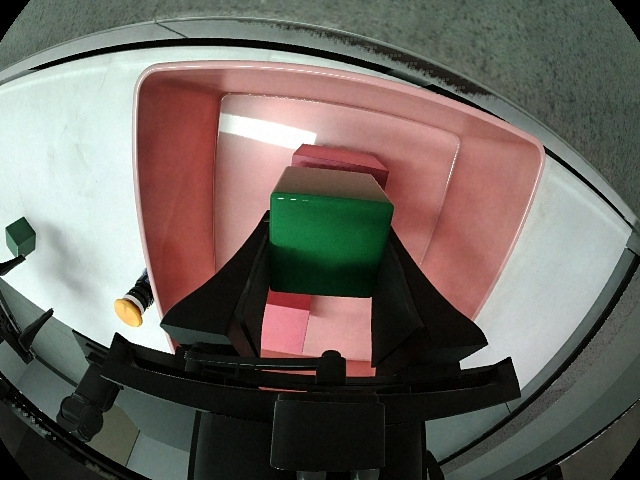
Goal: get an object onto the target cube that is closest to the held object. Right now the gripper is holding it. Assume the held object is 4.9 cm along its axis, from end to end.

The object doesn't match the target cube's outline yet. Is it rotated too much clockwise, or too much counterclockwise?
It's rotated too much counterclockwise.
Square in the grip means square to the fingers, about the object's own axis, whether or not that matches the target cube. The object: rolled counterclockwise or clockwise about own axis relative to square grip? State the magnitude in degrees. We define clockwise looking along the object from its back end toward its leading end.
0°
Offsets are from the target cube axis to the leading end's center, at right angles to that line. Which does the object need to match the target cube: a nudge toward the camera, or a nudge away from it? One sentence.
It needs a nudge away from the camera.
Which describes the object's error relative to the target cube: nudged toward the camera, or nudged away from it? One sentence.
It's nudged toward the camera.
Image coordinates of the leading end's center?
(325, 209)
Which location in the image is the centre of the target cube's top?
(333, 207)
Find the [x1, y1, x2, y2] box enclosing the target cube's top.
[281, 153, 389, 254]
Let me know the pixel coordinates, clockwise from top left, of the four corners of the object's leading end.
(285, 165), (372, 173), (359, 248), (282, 241)
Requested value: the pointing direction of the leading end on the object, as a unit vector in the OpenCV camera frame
[0.00, -0.48, 0.88]
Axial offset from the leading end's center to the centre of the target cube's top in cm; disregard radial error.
1.21 cm
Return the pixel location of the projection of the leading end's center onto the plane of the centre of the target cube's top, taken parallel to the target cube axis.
(325, 202)
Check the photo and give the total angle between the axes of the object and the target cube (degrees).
2
